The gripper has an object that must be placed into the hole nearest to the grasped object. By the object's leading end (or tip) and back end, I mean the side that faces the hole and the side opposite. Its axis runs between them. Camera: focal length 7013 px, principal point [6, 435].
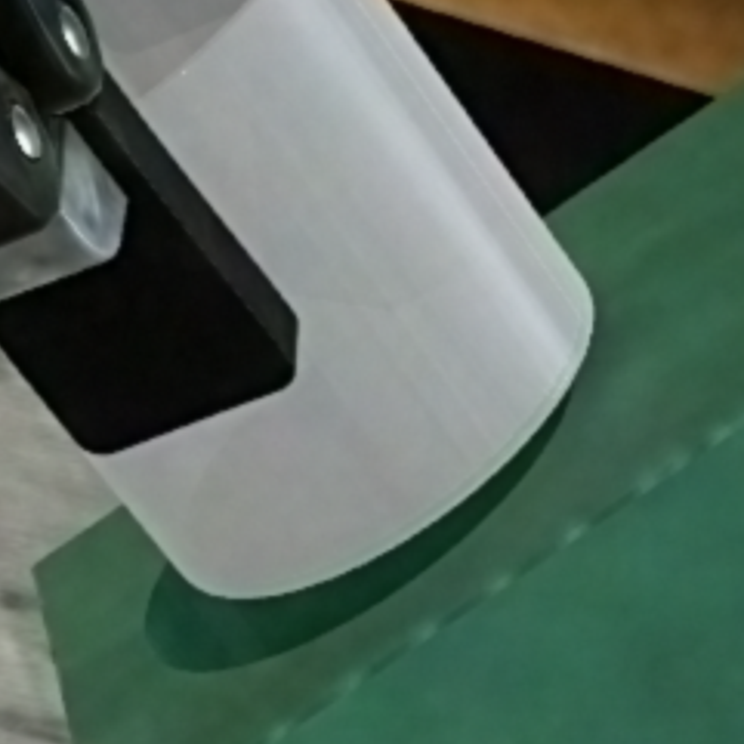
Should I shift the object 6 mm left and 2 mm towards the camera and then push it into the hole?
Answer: Yes. It's already straight, so go ahead.
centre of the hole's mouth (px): [357, 497]
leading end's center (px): [388, 436]
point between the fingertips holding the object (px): [219, 207]
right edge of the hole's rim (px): [565, 343]
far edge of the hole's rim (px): [301, 420]
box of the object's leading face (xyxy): [182, 271, 598, 604]
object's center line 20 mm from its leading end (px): [268, 273]
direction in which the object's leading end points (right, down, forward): [0.56, 0.74, 0.37]
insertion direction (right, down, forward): [0.57, 0.74, 0.35]
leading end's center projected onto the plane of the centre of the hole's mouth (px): [401, 453]
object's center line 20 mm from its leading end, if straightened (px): [266, 271]
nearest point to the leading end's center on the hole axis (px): [344, 480]
